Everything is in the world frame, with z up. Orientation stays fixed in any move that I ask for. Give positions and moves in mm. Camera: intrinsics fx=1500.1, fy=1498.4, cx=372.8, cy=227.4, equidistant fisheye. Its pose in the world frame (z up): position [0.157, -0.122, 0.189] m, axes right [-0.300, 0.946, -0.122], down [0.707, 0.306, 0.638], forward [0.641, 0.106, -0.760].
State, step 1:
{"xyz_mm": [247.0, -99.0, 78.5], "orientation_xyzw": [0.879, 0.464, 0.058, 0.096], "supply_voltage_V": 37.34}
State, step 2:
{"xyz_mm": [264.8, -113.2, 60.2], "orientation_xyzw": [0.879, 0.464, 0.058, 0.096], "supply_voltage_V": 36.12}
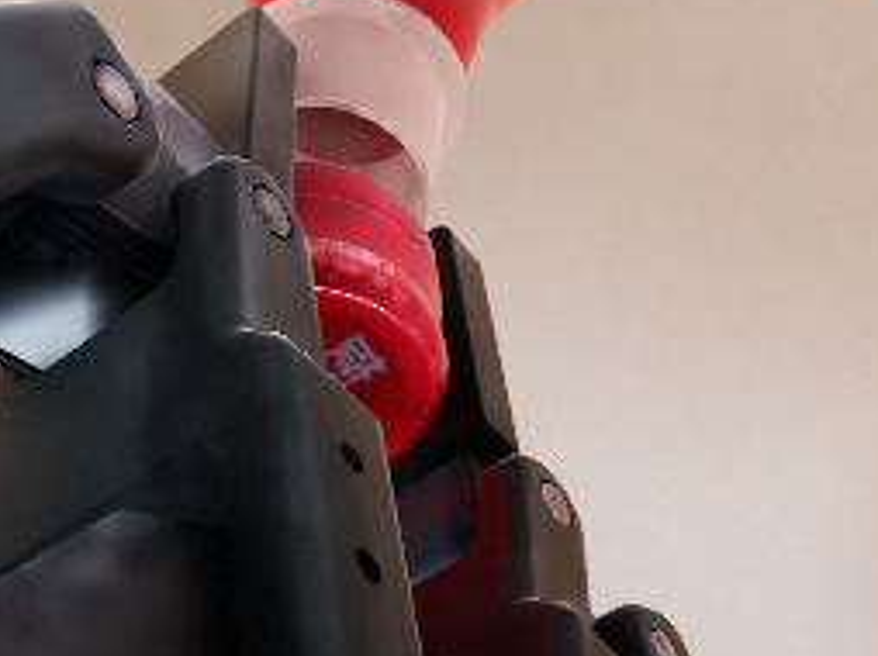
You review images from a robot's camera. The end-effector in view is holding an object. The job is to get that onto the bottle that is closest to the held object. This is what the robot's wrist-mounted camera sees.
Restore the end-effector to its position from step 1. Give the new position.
[247.0, -99.0, 78.5]

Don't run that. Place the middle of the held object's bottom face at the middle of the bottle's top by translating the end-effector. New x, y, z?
[262.2, -113.2, 48.9]

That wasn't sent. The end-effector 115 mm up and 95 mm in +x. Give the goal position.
[359.8, -113.2, 175.2]
